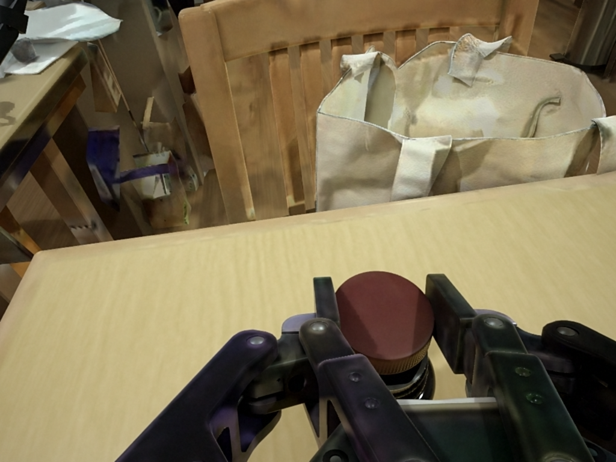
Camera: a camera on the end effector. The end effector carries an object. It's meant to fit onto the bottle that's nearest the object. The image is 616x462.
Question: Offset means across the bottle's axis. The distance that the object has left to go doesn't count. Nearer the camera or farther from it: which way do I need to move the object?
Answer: Nearer the camera.
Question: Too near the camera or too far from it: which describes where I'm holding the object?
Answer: Too far from it.
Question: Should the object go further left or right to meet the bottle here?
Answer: right
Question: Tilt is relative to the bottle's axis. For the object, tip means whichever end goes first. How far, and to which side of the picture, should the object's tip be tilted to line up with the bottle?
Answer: 5° to the right
